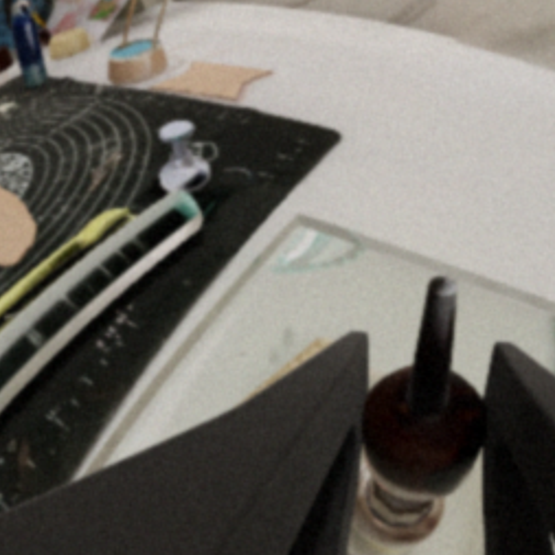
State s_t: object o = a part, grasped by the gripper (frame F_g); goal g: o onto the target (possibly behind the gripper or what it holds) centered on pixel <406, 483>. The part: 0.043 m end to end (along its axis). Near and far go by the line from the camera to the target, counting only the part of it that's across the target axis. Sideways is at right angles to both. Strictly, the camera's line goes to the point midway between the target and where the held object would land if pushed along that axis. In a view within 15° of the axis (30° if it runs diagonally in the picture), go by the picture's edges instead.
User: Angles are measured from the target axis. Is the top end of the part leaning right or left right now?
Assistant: Left
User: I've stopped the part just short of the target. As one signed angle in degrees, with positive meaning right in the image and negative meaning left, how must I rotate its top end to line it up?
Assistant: 7°
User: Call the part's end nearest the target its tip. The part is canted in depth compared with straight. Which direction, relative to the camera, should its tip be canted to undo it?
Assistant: Away from the camera
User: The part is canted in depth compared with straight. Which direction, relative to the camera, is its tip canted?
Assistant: Toward the camera
